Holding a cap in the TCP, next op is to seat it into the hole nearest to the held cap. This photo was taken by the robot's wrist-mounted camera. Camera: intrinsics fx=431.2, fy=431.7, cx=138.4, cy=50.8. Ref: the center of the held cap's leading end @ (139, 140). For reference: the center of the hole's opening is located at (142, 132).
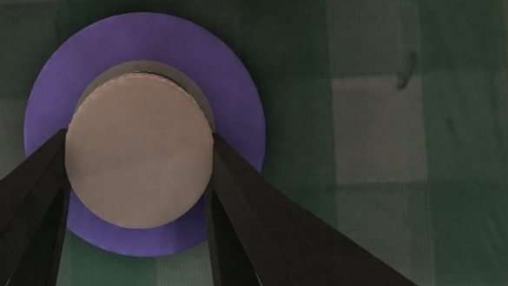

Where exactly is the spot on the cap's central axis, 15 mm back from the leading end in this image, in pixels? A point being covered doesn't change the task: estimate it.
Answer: (139, 152)
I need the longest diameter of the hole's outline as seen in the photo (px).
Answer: 124 px
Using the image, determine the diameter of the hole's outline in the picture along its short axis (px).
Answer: 122 px
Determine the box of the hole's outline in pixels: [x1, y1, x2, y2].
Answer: [81, 71, 204, 195]
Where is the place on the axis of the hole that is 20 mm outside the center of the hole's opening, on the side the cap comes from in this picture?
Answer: (138, 142)
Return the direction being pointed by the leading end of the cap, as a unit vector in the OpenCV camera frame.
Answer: [0.00, 0.02, 1.00]
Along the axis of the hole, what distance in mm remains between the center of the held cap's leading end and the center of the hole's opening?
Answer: Unclear when looking along the axis: probably 12 to 27 mm. A side view would settle it.
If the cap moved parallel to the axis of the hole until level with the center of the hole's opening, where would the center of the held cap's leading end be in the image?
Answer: (142, 133)
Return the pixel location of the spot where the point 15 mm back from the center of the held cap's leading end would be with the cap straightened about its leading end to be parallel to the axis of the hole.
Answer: (135, 150)
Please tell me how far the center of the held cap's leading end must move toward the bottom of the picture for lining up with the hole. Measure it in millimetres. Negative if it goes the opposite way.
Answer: -0.2
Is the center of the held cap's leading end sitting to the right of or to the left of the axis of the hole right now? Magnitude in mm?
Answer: 0.0 mm
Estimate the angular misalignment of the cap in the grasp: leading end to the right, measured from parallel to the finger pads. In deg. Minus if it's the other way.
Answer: 0
